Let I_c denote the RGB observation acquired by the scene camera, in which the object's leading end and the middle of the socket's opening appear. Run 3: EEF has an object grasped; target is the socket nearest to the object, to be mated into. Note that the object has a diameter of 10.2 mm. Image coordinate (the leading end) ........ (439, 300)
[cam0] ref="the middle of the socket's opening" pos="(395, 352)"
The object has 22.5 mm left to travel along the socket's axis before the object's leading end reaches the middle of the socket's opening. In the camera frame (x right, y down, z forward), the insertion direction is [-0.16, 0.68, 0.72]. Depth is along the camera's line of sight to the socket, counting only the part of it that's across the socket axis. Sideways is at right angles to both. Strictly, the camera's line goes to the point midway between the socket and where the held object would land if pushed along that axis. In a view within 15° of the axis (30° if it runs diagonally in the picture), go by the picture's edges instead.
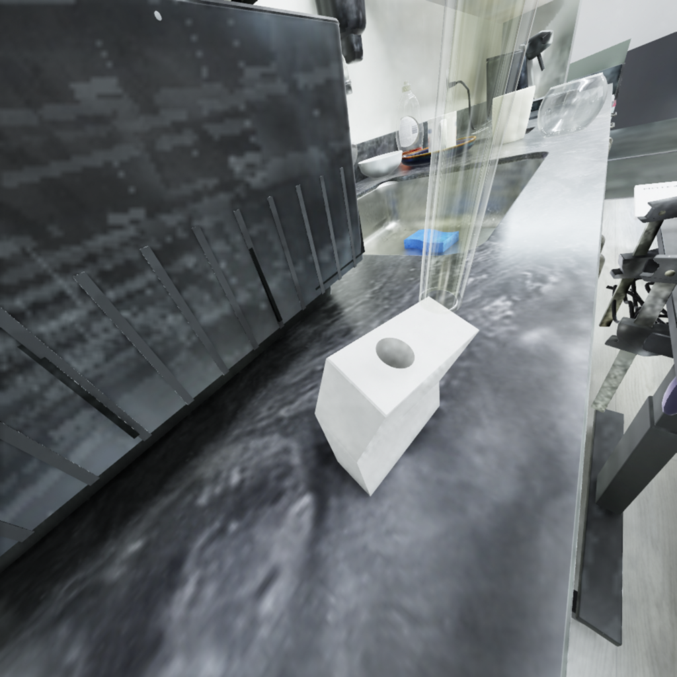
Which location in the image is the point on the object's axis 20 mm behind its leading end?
(453, 220)

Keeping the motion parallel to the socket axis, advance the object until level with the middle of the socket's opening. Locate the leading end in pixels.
(407, 357)

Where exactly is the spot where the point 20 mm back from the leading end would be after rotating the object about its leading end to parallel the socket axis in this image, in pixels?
(485, 219)

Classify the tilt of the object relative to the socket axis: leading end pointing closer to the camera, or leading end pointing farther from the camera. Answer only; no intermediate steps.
farther

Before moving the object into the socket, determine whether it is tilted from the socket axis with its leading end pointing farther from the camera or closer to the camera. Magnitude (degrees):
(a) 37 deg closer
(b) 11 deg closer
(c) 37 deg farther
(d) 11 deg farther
d

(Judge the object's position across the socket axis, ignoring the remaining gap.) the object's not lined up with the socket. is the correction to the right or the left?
to the left

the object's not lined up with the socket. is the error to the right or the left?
to the right
